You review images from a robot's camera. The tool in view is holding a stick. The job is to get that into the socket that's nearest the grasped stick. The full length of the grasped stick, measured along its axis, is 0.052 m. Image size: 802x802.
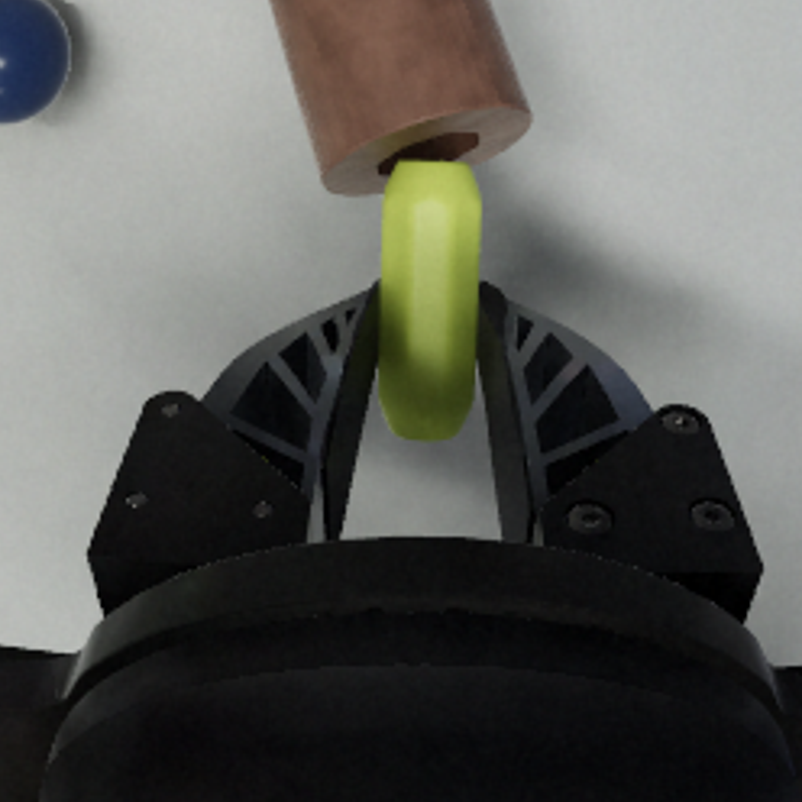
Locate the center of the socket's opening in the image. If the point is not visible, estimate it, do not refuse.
(428, 154)

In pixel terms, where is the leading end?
(433, 161)

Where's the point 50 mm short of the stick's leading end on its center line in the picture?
(425, 422)

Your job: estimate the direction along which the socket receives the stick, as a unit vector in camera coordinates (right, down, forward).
[-0.30, -0.94, 0.17]

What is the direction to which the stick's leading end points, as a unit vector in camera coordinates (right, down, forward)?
[0.03, -0.99, -0.11]

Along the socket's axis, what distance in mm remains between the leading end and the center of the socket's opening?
2.7 mm

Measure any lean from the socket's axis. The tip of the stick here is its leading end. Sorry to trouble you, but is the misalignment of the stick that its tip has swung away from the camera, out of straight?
No

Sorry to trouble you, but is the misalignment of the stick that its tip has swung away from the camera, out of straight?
No

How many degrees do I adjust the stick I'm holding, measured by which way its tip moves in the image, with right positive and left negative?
-20°

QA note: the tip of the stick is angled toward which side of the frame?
Right

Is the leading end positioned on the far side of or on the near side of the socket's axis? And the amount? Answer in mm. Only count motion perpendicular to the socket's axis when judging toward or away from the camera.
Hard to tell from this view: probably between 8.0 mm to the near side and 2.0 mm to the far side. I'd look again from closer, or from another side.
